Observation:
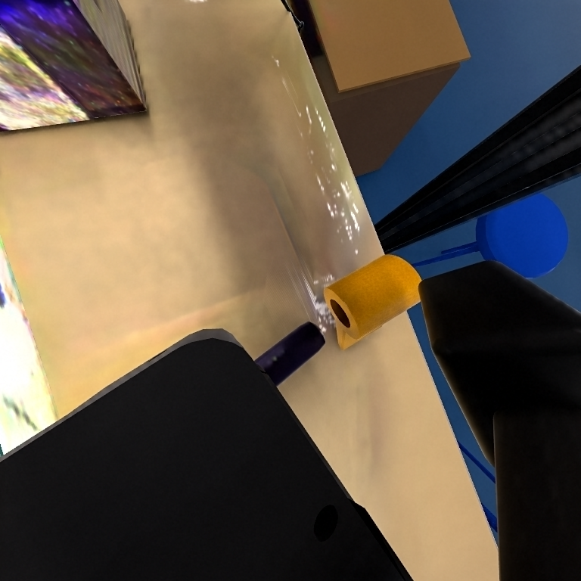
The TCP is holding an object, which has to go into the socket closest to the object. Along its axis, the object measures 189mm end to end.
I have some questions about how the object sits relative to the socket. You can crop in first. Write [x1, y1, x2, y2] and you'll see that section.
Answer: [250, 260, 380, 390]
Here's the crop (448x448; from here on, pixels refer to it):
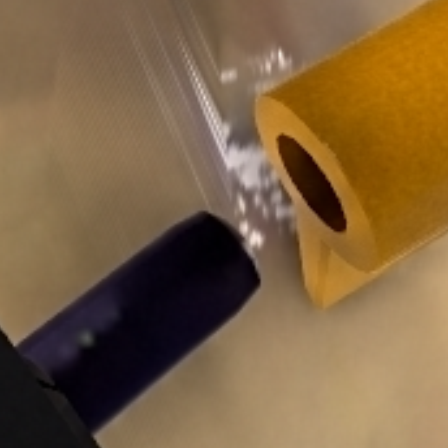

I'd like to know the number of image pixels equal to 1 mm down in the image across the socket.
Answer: 4.8

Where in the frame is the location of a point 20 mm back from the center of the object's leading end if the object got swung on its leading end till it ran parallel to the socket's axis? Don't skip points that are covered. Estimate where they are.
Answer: (156, 290)

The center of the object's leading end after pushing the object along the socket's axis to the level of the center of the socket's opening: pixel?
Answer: (316, 196)

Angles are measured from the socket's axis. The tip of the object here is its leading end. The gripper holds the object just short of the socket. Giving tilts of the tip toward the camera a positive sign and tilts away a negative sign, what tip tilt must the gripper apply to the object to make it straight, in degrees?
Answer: +8°

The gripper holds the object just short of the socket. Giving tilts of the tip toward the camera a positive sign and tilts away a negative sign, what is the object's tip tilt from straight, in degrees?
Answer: -8°

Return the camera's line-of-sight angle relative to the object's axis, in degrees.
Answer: 75

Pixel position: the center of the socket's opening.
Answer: (309, 183)

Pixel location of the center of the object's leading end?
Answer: (237, 242)

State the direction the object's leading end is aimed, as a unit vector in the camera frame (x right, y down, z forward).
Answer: [0.81, -0.53, 0.27]

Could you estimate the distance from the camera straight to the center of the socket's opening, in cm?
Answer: 13.3 cm

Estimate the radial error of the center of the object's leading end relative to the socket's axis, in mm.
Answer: 3.3

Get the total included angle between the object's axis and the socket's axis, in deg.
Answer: 11
